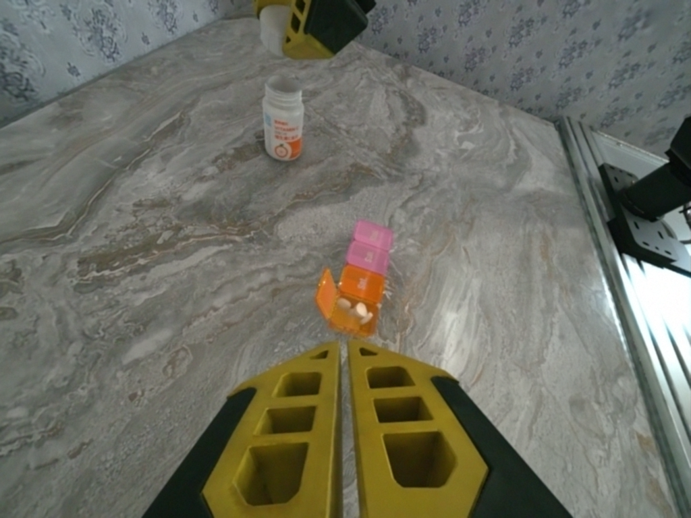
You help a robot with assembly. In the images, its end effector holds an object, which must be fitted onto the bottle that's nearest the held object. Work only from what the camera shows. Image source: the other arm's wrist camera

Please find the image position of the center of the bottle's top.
[283, 83]
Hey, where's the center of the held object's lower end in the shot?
[284, 41]
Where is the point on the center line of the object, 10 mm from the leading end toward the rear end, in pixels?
[285, 28]
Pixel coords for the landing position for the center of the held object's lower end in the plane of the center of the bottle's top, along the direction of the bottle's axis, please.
[284, 83]
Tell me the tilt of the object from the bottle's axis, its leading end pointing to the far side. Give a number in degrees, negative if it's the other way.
11.4
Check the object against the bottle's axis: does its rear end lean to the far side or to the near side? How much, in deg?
11.4 deg to the near side
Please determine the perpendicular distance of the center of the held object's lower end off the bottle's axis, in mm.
1
